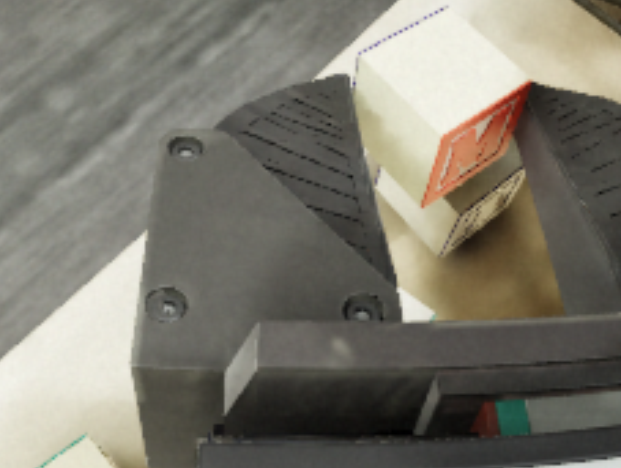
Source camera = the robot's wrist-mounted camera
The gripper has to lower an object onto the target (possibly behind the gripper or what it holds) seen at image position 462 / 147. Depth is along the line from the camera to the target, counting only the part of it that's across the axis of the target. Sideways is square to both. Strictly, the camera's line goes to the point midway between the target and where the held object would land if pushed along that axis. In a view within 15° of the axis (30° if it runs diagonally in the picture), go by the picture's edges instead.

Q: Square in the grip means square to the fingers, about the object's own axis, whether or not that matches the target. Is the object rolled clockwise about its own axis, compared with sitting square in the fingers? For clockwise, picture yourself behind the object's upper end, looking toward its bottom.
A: No

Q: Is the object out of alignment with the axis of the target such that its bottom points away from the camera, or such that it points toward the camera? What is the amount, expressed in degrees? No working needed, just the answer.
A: Toward, 6 deg

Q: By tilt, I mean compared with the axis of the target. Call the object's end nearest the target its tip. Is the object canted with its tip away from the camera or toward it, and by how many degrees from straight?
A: Tip toward the camera, 6°

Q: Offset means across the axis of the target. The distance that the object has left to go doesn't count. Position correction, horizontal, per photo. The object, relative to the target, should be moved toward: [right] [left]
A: Right

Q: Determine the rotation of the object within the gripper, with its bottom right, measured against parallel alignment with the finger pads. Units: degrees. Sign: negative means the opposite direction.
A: 0

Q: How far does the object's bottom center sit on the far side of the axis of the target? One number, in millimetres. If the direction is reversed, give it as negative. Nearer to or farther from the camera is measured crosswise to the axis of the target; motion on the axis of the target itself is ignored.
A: -9.5

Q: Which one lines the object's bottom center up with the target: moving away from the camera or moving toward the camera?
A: Away

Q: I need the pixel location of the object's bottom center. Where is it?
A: (425, 142)

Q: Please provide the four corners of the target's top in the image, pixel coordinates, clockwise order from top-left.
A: (386, 137), (463, 84), (536, 157), (460, 217)

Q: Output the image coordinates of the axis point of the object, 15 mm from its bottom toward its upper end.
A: (435, 105)

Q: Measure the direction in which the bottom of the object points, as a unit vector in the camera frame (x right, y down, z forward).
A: [-0.03, 0.71, 0.71]

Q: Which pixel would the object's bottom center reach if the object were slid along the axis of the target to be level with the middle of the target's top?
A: (418, 163)

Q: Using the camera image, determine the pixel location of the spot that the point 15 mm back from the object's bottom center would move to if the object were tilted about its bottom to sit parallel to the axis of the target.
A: (436, 110)
